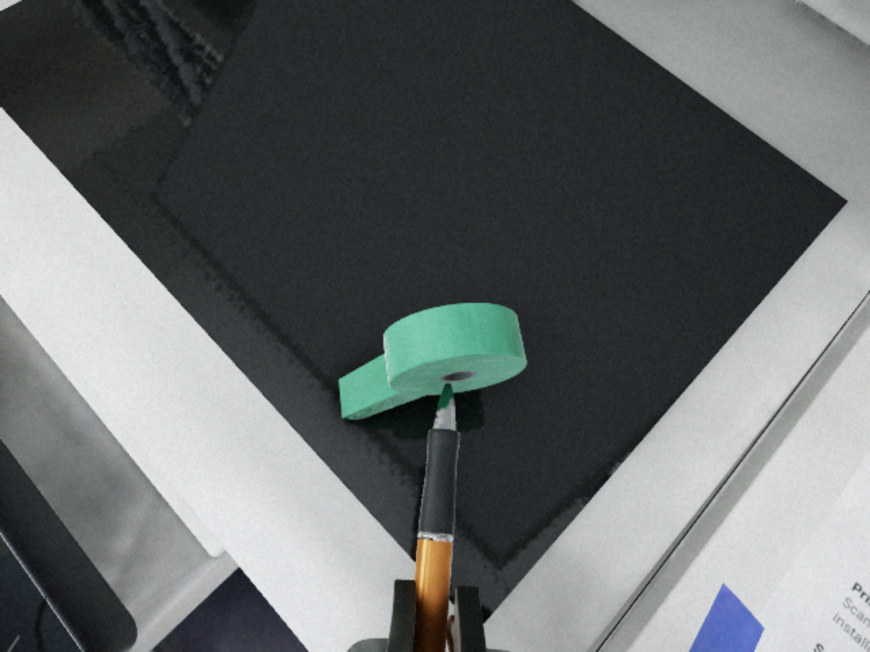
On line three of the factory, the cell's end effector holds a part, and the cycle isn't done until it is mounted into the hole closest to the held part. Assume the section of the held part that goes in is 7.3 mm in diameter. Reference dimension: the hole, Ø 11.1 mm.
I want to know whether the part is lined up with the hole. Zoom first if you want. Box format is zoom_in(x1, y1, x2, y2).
zoom_in(360, 340, 500, 480)
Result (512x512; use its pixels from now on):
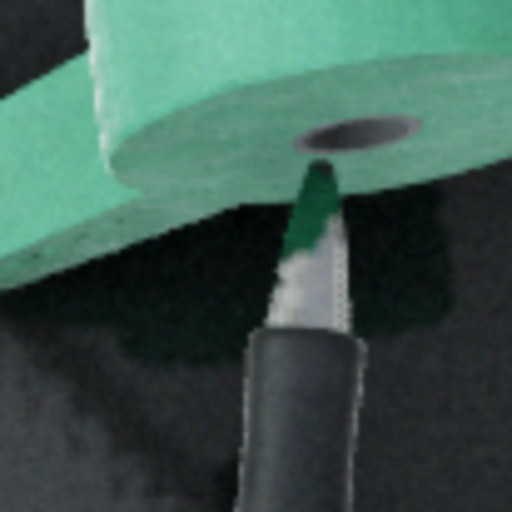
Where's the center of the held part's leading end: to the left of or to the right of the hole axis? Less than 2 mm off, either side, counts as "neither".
Left
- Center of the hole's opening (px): [357, 135]
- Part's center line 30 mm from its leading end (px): [297, 458]
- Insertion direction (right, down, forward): [-0.14, -0.93, 0.35]
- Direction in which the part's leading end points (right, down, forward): [0.09, -0.93, 0.36]
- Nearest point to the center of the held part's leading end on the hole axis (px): [361, 157]
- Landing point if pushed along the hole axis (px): [318, 141]
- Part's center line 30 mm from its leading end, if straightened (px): [367, 456]
